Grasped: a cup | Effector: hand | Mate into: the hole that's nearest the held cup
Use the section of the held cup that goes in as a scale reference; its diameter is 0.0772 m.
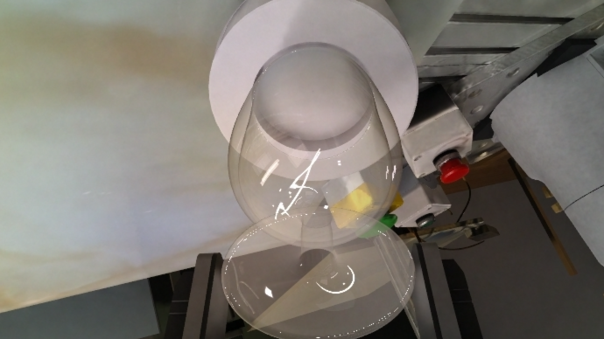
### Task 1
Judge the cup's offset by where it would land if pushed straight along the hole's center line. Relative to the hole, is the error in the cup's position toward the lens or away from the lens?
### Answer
Toward the lens

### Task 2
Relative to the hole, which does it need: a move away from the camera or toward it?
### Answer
away

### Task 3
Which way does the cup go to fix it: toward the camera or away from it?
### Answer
Away from the camera, 13 mm.

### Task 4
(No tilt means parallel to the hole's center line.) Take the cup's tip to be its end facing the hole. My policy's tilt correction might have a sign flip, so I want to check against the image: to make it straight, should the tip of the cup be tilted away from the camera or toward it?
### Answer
The tip should be tilted toward the camera.
